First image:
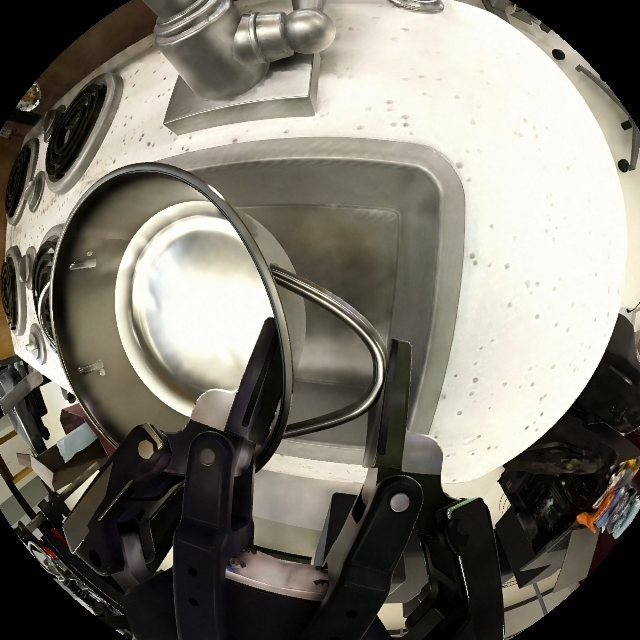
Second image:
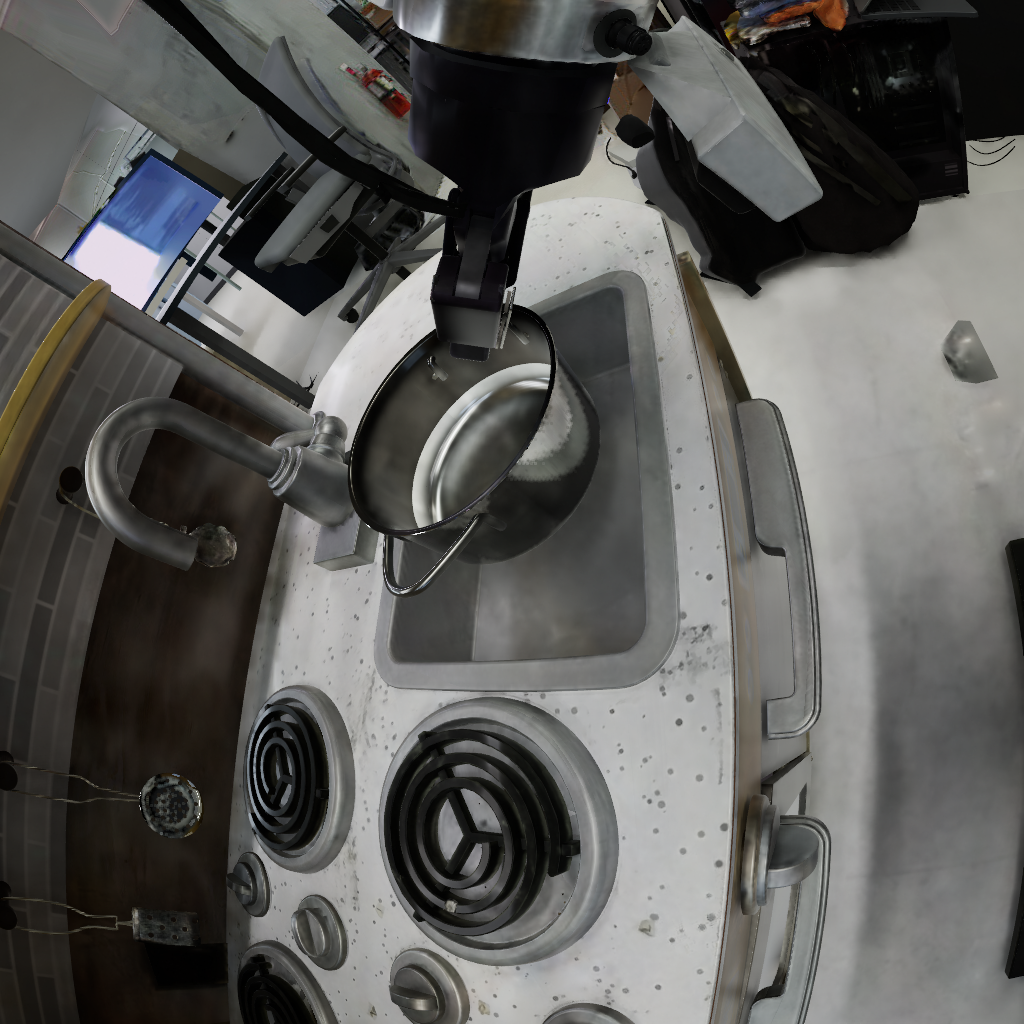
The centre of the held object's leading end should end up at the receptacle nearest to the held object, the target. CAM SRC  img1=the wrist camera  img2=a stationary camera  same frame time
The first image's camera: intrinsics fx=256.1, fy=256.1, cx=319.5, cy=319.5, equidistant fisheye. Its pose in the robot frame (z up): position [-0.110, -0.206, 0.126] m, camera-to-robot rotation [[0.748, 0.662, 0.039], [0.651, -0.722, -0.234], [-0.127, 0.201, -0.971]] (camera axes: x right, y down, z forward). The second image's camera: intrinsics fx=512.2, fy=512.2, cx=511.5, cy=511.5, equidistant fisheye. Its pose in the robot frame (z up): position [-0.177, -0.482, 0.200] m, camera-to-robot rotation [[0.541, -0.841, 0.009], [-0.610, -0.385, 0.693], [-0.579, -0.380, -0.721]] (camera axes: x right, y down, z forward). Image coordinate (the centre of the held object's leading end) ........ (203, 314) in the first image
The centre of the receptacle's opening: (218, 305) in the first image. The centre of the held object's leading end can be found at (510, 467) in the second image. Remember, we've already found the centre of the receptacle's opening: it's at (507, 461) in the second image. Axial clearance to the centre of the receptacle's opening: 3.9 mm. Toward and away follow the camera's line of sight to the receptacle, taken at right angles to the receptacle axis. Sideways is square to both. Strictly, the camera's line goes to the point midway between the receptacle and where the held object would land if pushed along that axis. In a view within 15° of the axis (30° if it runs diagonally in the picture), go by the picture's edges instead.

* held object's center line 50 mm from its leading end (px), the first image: (139, 342)
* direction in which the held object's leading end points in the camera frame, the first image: [0.12, -0.23, 0.97]
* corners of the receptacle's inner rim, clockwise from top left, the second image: (434, 363), (621, 279), (645, 652), (386, 663)
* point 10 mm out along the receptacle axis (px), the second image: (497, 453)
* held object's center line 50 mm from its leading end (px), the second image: (452, 420)
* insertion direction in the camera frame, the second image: [0.58, 0.38, 0.72]
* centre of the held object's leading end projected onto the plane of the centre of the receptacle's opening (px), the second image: (514, 470)
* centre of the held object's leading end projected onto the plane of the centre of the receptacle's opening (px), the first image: (206, 313)
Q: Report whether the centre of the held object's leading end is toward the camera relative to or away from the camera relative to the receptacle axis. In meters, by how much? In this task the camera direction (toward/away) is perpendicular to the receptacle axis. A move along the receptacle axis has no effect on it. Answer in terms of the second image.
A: toward, 0.0089 m
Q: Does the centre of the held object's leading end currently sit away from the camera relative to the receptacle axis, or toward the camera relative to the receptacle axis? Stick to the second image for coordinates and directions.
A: toward
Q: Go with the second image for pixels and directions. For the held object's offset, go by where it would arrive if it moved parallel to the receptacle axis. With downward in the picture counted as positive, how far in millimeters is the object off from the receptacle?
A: +1.8 mm
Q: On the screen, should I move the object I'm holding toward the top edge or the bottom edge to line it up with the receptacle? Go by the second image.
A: top
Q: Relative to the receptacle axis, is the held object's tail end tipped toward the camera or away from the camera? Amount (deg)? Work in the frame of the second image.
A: toward, 1°
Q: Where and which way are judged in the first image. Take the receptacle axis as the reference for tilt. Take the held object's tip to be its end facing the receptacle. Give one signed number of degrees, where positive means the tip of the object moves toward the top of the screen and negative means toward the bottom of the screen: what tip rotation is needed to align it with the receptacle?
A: -2
